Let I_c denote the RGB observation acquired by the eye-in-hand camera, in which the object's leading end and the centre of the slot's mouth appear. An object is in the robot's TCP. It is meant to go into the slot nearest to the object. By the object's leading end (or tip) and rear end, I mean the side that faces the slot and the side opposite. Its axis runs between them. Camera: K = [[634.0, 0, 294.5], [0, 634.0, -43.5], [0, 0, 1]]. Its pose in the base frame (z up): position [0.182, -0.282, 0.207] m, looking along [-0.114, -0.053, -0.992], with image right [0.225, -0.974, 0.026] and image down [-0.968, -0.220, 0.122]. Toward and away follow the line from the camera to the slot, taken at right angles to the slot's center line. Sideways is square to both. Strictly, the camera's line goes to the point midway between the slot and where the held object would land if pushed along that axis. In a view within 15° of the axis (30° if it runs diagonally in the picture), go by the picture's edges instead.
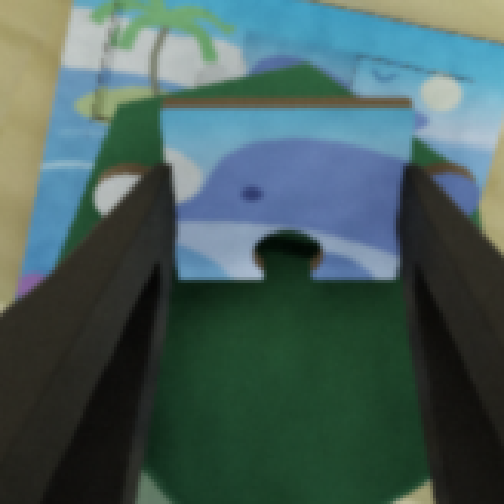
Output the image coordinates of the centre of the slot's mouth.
[288, 246]

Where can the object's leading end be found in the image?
[287, 273]

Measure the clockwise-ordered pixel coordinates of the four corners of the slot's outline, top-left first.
[137, 208], [437, 267], [438, 284], [132, 223]

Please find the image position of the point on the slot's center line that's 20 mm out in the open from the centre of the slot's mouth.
[308, 200]

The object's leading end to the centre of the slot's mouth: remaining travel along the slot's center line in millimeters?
14 mm

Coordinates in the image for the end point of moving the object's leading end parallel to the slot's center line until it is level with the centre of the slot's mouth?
[274, 302]

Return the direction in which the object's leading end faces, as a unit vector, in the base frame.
[-0.92, -0.22, -0.33]

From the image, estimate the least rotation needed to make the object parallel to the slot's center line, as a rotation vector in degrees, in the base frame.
[7, -14, -11]

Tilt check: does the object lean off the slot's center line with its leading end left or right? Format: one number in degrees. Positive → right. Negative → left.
16

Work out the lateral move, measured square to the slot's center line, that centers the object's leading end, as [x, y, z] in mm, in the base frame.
[6.4, -1.6, -9.7]

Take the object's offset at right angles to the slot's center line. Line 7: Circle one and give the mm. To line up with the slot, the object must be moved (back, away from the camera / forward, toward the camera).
Back, away from the camera, 12 mm

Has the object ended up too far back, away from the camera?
No

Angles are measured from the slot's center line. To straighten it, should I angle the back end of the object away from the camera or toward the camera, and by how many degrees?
Toward the camera, 9 degrees

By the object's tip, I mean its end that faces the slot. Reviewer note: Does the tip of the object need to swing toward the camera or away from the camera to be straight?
The tip needs to swing 9° away from the camera.
